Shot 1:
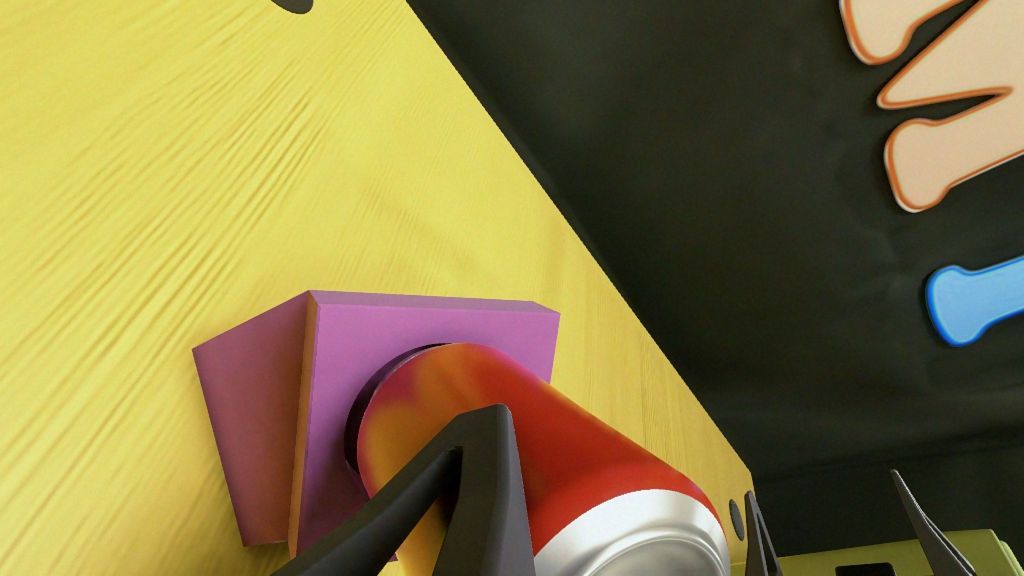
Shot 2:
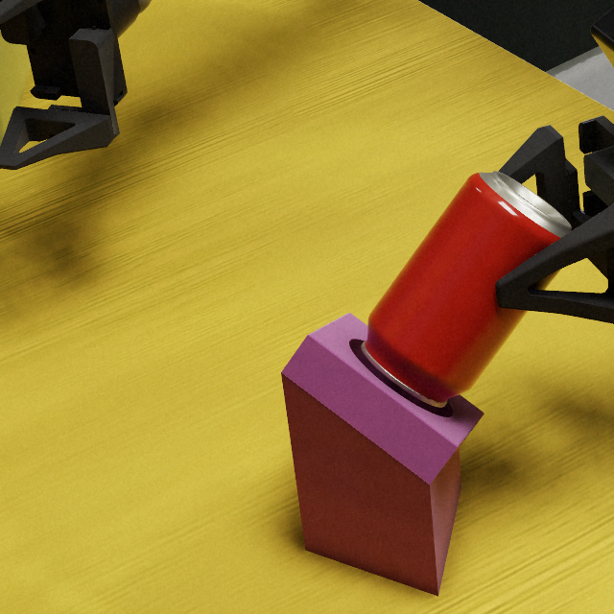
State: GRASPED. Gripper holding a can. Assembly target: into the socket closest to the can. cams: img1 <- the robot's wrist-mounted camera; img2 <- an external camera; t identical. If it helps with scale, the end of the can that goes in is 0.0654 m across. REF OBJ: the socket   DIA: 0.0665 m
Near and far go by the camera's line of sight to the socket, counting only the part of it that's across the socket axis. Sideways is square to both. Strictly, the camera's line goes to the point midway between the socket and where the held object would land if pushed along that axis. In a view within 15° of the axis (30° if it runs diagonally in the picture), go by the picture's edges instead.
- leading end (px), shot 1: (438, 415)
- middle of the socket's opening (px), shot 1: (435, 428)
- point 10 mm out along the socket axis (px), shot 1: (444, 440)
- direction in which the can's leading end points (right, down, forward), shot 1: [-0.44, -0.19, 0.88]
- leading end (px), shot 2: (402, 376)
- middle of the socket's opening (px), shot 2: (401, 377)
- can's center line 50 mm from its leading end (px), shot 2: (458, 299)
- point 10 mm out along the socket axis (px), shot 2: (412, 362)
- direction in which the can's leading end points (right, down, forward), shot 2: [-0.56, 0.80, 0.22]
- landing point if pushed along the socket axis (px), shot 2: (399, 379)
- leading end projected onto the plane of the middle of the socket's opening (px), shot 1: (436, 412)
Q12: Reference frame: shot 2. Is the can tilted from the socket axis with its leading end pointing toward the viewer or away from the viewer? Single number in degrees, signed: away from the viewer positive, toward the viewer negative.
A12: 0
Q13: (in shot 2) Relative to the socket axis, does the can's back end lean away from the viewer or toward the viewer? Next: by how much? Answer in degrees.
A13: 0°
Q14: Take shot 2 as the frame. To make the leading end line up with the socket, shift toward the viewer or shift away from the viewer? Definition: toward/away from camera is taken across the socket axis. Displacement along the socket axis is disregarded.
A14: away
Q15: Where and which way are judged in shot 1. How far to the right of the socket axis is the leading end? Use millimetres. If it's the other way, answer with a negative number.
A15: 4.0
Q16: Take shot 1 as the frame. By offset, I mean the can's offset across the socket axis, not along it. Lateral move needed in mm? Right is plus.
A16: -4.0 mm
